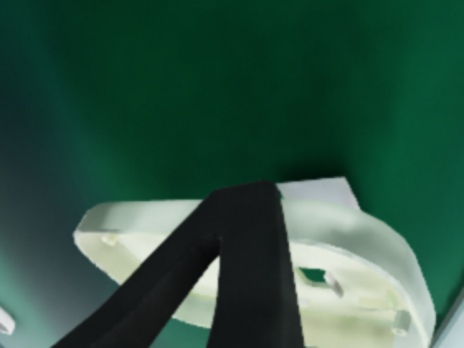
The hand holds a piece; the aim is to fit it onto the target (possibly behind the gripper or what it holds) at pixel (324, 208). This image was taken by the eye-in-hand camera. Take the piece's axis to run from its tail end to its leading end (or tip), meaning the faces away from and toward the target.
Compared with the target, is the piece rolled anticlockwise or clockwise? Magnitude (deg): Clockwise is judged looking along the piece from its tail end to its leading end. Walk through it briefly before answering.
Across its leading end, its midline runs from (129, 249) to (425, 274)
Matched to the target, that would run from (132, 252) to (424, 270)
So it's rolled about 2° clockwise
Answer: 2° clockwise

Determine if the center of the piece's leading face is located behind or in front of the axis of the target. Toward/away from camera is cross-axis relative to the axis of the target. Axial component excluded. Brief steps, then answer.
Leading end at (245, 259), target at (324, 208)
Gap along the axis ≈ 28.3 mm
Pushed straight on, it lands at (278, 186)
Its miss has a component of 3.7 px toward the viewer
Scale that way ≈ 2.25 px/mm
Offset = 3.7 / 2.25 = 1.6 mm
Answer: In front

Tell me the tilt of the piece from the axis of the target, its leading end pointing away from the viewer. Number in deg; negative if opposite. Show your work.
If it were straight, the piece would be seen about 57° from end-on
It's seen about 67° from end-on
Its tail end leans 67 - 57 = 10° away from the viewer, so its leading end points toward the viewer
Answer: -10

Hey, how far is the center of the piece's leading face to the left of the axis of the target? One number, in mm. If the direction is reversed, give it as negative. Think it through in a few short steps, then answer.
Leading end at (245, 259), target at (324, 208)
Gap along the axis ≈ 28.3 mm
Pushed straight on, it lands at (278, 186)
Its miss has a component of 50.7 px to the left
Scale that way ≈ 3.36 px/mm
Offset = 50.7 / 3.36 = 15.1 mm
Answer: +15.1

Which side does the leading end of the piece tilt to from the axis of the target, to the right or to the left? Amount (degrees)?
0°
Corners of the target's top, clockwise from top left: (275, 184), (345, 175), (370, 232), (305, 236)
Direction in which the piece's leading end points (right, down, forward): [0.33, -0.83, 0.46]
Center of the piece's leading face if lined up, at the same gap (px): (297, 284)
